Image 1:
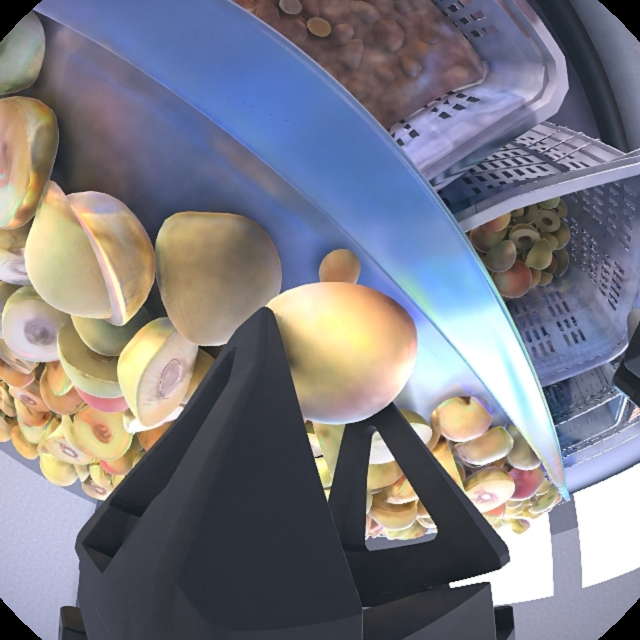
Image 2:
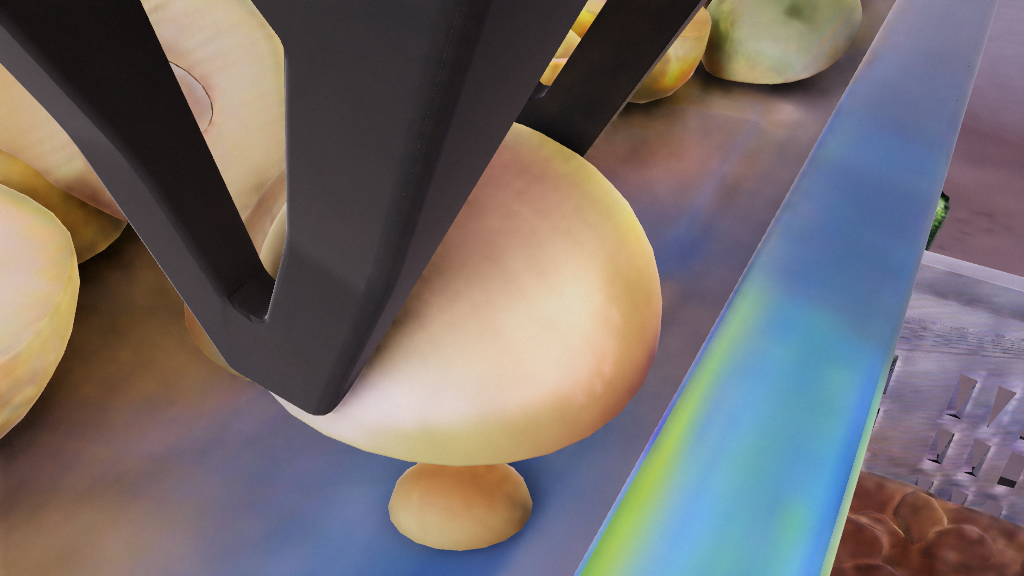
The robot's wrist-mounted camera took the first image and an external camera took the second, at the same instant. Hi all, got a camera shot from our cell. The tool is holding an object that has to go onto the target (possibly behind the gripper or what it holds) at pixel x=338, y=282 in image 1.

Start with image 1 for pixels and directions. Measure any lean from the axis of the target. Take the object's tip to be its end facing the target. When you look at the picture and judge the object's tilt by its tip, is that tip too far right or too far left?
The tip is too far left.
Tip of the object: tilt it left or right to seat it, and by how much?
Right by 2°
